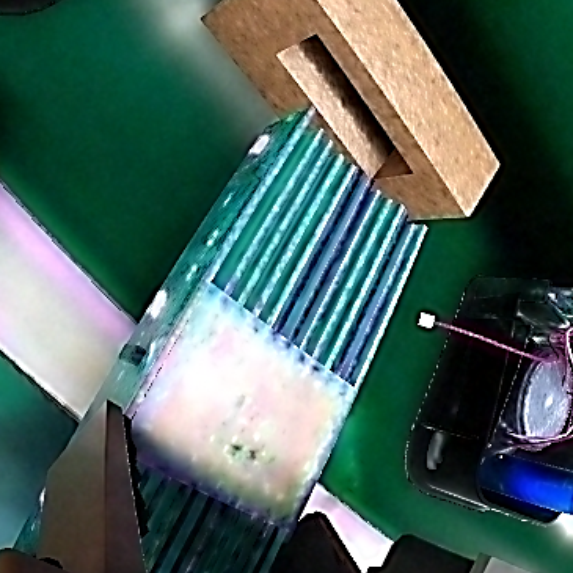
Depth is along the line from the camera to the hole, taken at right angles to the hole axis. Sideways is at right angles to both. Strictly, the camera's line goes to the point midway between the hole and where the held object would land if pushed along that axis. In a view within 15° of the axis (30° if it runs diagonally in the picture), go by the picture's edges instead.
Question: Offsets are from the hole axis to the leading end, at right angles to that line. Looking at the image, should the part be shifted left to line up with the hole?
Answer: Yes

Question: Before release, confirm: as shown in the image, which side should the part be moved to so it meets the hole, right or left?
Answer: Left

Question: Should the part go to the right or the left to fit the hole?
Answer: It should go to the left.

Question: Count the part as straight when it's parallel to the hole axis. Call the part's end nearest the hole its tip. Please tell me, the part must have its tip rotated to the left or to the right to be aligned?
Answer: To the right.

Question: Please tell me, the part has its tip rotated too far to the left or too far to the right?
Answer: Too far to the left.

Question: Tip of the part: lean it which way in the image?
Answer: Right
